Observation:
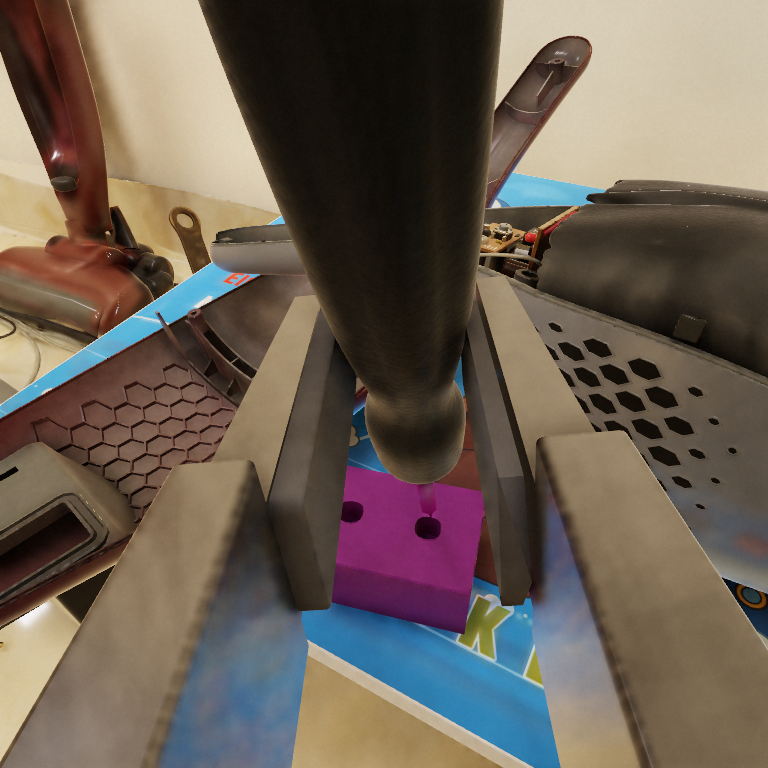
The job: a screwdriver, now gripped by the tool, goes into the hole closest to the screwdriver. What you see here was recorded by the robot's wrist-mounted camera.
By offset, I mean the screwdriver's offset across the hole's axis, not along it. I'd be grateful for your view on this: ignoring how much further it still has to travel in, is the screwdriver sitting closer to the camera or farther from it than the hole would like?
farther
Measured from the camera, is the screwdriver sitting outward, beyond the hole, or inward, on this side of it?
Outward
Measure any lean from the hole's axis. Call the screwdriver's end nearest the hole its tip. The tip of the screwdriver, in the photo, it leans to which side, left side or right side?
right
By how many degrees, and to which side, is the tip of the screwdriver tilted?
2° to the right
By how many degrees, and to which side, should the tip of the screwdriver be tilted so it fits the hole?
2° to the left
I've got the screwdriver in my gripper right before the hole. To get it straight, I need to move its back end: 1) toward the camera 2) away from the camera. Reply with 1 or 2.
2
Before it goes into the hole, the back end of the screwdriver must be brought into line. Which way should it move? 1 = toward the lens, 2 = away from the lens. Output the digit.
2
